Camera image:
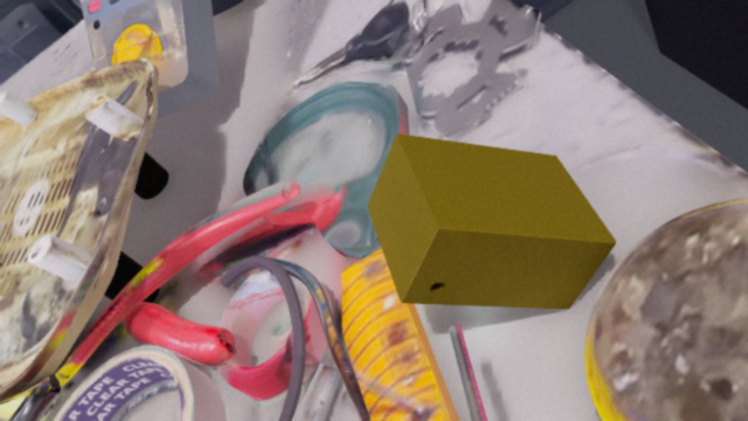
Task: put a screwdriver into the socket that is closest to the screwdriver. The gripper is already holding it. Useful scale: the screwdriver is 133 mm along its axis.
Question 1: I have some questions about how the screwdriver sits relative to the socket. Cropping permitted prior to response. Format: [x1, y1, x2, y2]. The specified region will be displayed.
[290, 171, 540, 421]
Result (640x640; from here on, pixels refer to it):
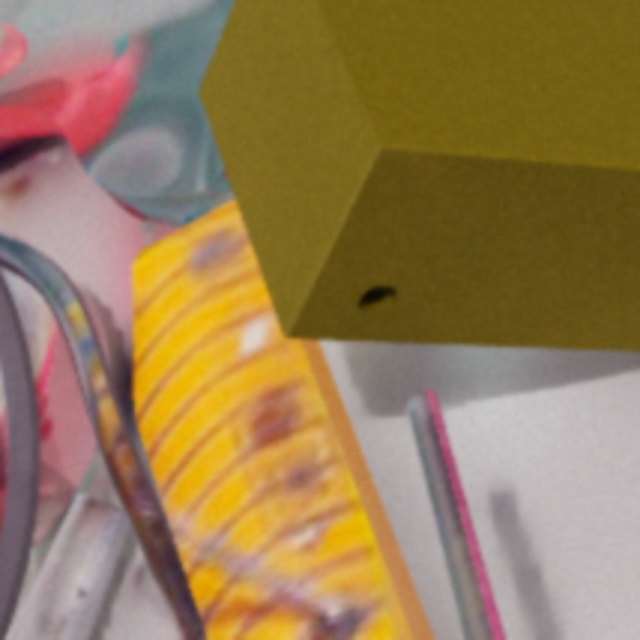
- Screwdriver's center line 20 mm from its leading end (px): (456, 515)
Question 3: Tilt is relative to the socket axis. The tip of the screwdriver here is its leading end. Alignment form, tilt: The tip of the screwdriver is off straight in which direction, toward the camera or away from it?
The tip is off straight by 16° away from the camera.
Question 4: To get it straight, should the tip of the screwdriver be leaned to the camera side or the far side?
Lean it 16° to the camera side.
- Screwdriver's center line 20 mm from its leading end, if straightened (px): (479, 543)
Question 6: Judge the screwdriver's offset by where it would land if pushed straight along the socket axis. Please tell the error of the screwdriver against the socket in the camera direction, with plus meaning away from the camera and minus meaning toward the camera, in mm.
-8 mm
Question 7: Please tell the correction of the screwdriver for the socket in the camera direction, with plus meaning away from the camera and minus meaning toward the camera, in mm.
+8 mm
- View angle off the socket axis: 52°
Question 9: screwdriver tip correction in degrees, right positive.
-3
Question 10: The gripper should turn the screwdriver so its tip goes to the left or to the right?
So the tip goes to the left.
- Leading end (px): (421, 400)
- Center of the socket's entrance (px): (378, 298)
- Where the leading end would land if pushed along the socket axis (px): (364, 261)
